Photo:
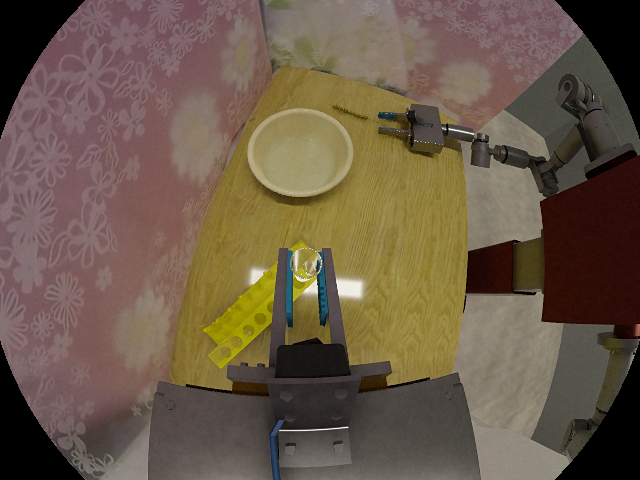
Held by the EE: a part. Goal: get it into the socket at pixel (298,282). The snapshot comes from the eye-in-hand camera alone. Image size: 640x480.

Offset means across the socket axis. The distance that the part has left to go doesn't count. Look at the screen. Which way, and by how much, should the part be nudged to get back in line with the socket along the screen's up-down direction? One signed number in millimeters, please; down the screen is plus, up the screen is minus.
+10 mm

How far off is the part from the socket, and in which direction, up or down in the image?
10 mm up

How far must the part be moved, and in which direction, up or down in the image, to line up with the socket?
10 mm down

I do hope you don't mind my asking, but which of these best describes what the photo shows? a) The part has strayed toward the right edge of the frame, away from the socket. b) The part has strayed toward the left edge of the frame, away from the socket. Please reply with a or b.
a

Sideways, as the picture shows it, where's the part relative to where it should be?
Too far right

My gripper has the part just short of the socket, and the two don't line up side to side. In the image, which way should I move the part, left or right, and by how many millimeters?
Left, 5 mm
